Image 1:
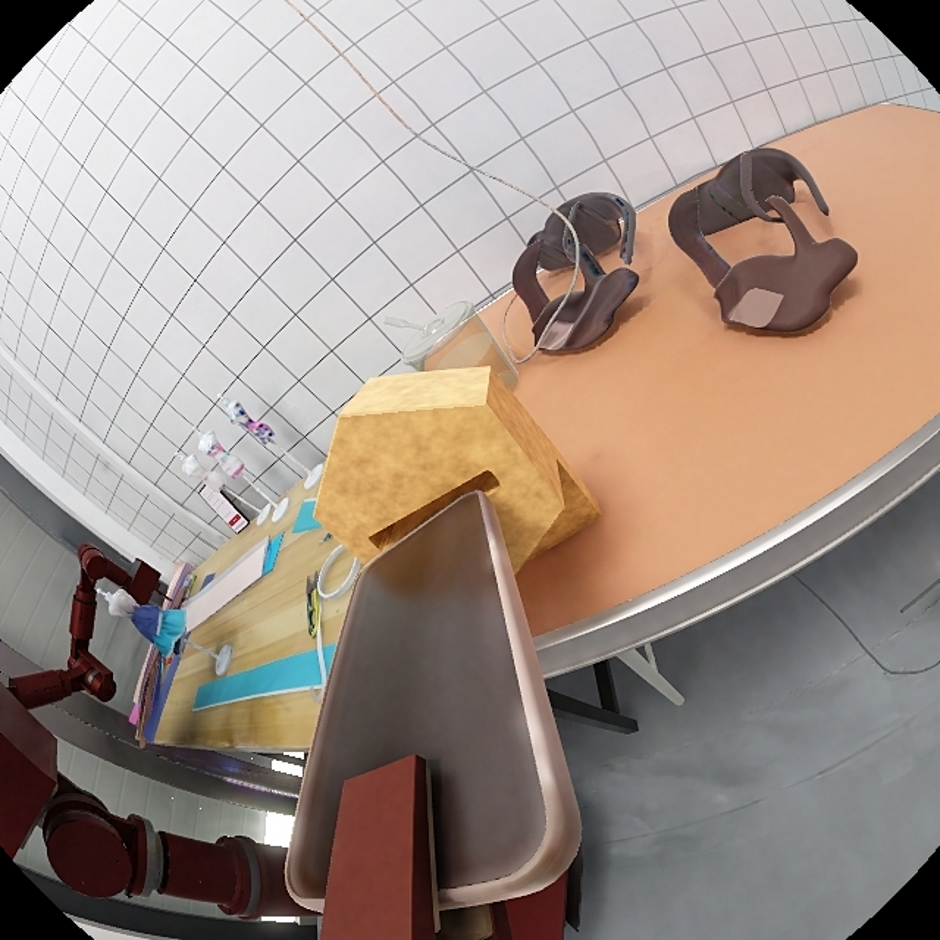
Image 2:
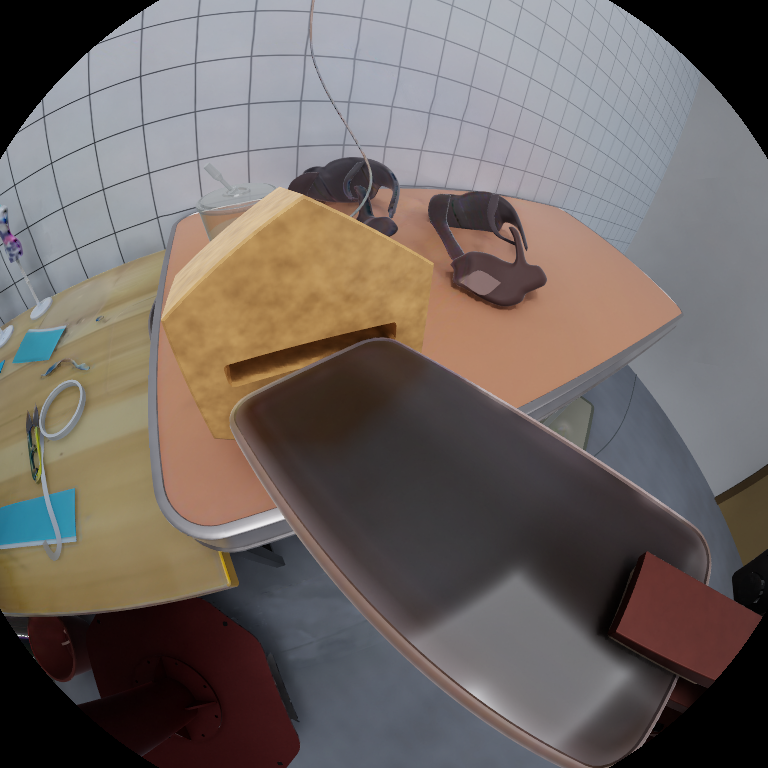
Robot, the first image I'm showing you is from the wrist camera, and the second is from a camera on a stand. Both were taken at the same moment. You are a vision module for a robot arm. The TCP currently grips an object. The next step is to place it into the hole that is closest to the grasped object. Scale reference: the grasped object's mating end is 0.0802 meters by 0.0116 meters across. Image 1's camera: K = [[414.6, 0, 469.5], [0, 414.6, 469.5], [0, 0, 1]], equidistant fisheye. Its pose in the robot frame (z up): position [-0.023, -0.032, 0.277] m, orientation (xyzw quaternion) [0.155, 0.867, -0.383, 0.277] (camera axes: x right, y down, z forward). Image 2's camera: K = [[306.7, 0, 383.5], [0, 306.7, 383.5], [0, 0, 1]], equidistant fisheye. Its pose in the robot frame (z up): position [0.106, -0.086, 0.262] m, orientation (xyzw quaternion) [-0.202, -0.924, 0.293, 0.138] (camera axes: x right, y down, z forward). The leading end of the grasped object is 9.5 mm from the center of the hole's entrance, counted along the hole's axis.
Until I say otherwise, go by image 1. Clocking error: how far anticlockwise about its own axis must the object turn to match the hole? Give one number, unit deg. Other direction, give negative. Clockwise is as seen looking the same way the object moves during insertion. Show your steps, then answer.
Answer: Across its leading end, its midline runs from [373, 569] to [474, 497]
Matched to the hole, that would run from [373, 568] to [475, 498]
So it's rolled about 1° anticlockwise
So: -1
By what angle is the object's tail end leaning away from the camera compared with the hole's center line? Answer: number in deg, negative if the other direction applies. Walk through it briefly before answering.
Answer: If it were straight, the object would be seen about 43° from end-on
It's seen about 29° from end-on
Its tail end leans 43 - 29 = 14° nearer to the camera, so its leading end points further from the camera
So: -14
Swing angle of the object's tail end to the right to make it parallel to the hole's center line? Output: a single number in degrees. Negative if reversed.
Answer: -5
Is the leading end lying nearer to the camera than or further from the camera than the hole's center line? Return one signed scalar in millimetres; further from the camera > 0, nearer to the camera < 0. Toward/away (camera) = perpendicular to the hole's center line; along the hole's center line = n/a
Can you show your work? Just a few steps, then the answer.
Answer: Image 1: leading end at [421, 535], hole at [429, 515]
Image 2: leading end at [310, 373], hole at [315, 352]
Let g be the gap along the axis, d the offset away from image 1's camera, and s the offset to the right in image 1
s ≈ -1.3 mm
In image 1 it looks 10.7 mm out along the axis: 0.64 g + 0.77 d = 10.7
In image 2 it looks -6.1 mm across the axis (right is positive): -0.93 d + 0.36 s = -6.1
Solving: g = 9.4 mm, d = 6.1 mm
So: 6.1
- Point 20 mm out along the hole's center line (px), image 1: [423, 541]
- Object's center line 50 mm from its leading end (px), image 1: [417, 597]
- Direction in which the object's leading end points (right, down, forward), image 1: [-0.07, -0.34, 0.94]
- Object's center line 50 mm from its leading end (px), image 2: [391, 443]
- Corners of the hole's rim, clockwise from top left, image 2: [222, 366], [396, 321], [395, 343], [230, 388]
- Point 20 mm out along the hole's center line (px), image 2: [330, 380]
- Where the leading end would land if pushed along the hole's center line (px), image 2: [304, 360]
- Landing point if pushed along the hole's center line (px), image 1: [425, 523]
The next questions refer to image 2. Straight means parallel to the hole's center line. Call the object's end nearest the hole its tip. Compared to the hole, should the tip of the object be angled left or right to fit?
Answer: Right.
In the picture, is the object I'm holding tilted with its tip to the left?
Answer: Yes
